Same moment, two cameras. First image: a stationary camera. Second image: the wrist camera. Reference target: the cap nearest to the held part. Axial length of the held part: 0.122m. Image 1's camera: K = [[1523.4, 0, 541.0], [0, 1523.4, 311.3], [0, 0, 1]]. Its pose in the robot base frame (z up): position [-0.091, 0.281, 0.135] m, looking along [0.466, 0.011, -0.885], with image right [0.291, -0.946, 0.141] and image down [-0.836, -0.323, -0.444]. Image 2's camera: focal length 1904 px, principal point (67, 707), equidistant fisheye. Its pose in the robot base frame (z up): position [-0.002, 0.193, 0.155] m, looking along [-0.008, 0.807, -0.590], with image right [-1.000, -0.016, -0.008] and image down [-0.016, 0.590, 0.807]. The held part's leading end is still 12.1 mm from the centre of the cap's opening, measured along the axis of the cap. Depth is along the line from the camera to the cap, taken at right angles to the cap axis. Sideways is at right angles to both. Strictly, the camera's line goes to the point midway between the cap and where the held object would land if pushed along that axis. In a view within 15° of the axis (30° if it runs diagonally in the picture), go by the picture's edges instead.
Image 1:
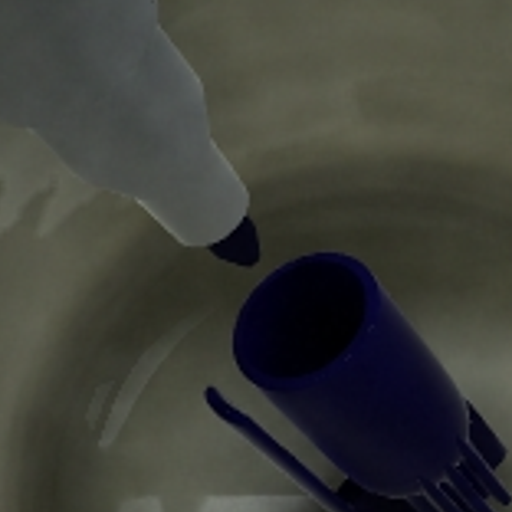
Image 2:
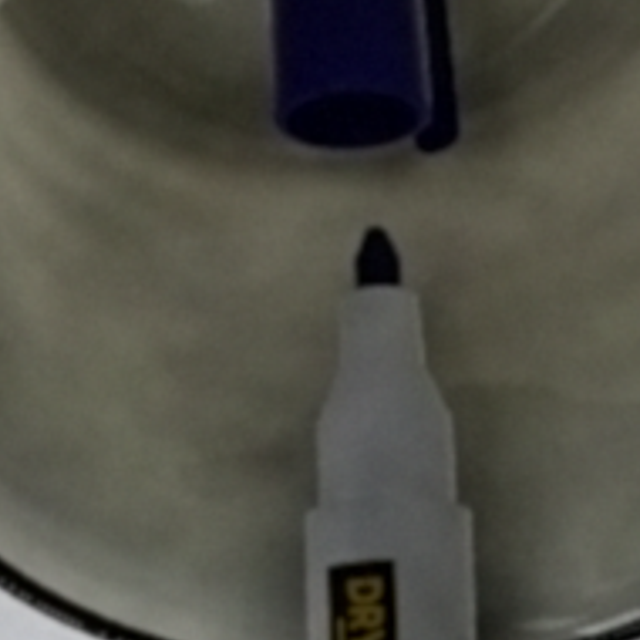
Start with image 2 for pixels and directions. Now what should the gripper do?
It's lined up and straight, so guide it straight in.

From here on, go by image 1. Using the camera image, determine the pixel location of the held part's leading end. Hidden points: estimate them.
(253, 261)

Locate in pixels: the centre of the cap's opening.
(303, 318)

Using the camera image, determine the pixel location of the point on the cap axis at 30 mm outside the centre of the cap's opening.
(129, 123)

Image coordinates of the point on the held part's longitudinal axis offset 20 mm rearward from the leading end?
(130, 119)

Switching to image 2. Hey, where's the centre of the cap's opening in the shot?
(352, 119)

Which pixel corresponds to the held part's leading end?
(375, 225)

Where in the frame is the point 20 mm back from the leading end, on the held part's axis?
(384, 426)

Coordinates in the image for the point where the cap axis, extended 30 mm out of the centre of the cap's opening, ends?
(368, 411)

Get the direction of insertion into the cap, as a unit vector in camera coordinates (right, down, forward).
[-0.01, -0.99, 0.12]

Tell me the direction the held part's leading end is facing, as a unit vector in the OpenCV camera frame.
[0.00, -0.99, 0.13]

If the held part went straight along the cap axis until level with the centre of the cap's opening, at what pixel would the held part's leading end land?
(368, 112)

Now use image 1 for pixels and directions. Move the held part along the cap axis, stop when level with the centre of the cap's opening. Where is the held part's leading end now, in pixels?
(315, 331)
